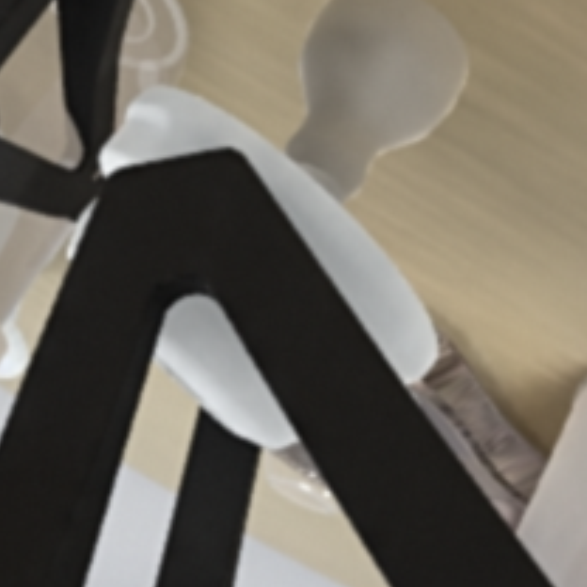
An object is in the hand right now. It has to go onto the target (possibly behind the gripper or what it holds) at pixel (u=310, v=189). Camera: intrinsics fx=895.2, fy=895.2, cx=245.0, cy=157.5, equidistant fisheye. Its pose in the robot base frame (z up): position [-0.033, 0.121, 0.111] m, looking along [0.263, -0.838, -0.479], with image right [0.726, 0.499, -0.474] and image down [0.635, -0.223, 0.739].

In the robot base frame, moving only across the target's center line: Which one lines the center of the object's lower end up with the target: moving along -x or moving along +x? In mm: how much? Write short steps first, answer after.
Move right ≈ 0.1 mm, along [0.92, 0.39, 0.00]
Move to the far side ≈ 2.1 mm, along [0.39, -0.92, 0.00]
x: 0.1 × 0.92 + 2.1 × 0.39 = 0.9 mm
So: +x, 0.9 mm
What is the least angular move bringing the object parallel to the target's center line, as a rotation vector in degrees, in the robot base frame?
[-16, 7, 0]
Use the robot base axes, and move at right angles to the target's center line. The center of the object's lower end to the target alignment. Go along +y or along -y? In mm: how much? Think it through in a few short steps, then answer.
Move right ≈ 0.1 mm, along [0.92, 0.39, 0.00]
Move to the far side ≈ 2.1 mm, along [0.39, -0.92, 0.00]
y: 0.1 × 0.39 + 2.1 × -0.92 = -1.9 mm
So: -y, 1.9 mm
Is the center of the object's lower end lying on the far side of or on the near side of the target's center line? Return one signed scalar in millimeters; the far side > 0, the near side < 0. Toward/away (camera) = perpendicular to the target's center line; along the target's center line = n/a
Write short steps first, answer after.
Leading end at [286, 230], target at [310, 189]
Gap along the axis ≈ 8.3 mm
Pushed straight on, it lands at [313, 182]
Its miss has a component of 7.5 px to the near side
Scale that way ≈ 3.6 px/mm
Offset = 7.5 / 3.6 = 2.1 mm
So: -2.1
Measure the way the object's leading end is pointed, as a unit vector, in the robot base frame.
[0.12, 0.27, -0.96]
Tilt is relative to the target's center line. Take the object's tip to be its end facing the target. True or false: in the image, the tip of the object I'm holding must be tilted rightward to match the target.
False
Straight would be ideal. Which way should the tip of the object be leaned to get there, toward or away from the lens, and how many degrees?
Away from the lens, 12°
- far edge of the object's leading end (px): [271, 269]
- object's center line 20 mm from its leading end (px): [180, 341]
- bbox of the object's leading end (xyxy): [144, 82, 441, 362]
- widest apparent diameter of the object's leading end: 396 px
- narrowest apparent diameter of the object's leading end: 98 px
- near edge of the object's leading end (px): [308, 169]
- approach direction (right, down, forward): [0.47, -0.74, 0.48]
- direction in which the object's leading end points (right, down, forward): [0.68, -0.69, 0.26]
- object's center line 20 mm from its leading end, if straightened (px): [211, 357]
